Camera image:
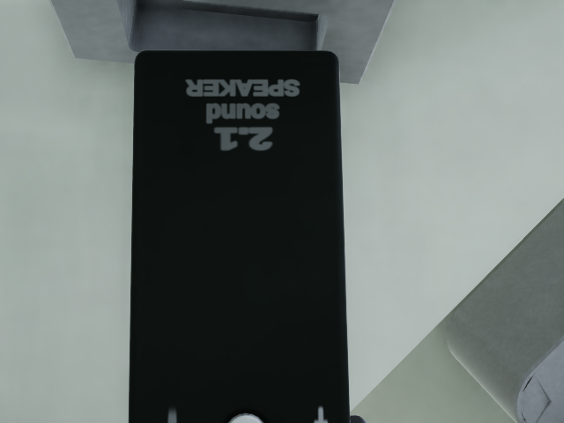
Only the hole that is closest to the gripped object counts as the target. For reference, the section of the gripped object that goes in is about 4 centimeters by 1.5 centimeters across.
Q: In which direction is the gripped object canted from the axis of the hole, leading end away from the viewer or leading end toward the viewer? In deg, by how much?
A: 13 degrees toward
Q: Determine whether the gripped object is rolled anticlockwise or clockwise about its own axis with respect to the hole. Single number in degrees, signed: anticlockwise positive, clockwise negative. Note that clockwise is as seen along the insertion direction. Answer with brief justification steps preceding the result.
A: Across its leading end, its midline runs from [142, 62] to [333, 62]
Matched to the hole, that would run from [141, 60] to [332, 64]
So it's rolled about 3° anticlockwise
Answer: 3
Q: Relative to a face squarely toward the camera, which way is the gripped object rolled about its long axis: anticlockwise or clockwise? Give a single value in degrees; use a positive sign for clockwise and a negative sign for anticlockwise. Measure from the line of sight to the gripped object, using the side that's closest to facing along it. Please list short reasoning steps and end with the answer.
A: Across its leading end, its midline runs from [142, 62] to [333, 62]
Square to the camera, that would run from [141, 61] to [333, 64]
So it's rolled about 2° anticlockwise
Answer: -2
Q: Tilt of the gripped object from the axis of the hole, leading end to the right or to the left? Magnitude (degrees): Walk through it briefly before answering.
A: Leading end at [238, 62]
50 mm back along its center line: [240, 307]
If it were straight, that would be at [220, 303]
The difference has a component of 22.5 px to the right
At about 5.4 px/mm, that's 22.5 / 5.4 = 4.2 mm
Its tail end leans asin(4.2 / 50) = 5° that way, so its leading end points to the left
Answer: 5 degrees left
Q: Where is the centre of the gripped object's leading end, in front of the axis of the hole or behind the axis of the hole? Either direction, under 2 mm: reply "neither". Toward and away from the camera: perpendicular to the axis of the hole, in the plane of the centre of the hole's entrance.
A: In front
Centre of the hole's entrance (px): [224, 34]
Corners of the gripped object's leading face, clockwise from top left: [133, 47], [339, 47], [328, 76], [149, 75]
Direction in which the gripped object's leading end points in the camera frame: [-0.02, -0.99, 0.12]
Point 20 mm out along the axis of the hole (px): [217, 113]
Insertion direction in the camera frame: [0.04, -0.94, 0.34]
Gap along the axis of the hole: 10.2 mm
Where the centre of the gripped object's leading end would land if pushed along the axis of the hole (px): [241, 22]
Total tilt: 14 degrees
